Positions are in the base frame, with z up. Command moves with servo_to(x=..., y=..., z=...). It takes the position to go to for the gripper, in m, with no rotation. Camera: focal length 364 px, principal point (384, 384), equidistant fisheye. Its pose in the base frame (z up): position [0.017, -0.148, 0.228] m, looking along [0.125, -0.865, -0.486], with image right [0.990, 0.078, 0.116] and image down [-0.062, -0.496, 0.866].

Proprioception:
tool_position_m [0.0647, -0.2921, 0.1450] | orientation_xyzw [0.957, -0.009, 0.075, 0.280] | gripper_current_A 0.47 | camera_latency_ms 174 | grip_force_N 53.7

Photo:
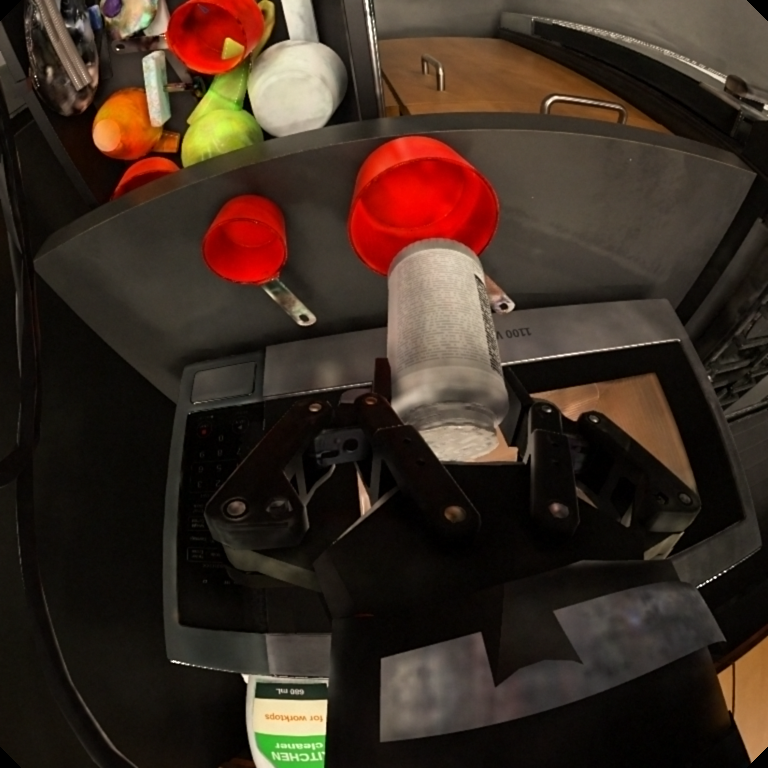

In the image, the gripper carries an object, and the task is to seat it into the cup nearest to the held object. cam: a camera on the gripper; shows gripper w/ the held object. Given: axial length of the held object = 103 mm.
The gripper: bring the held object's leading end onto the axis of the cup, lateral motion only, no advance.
servo_to(x=0.0635, y=-0.2820, z=0.1450)
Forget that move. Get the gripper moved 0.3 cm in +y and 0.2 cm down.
servo_to(x=0.0647, y=-0.2891, z=0.1430)
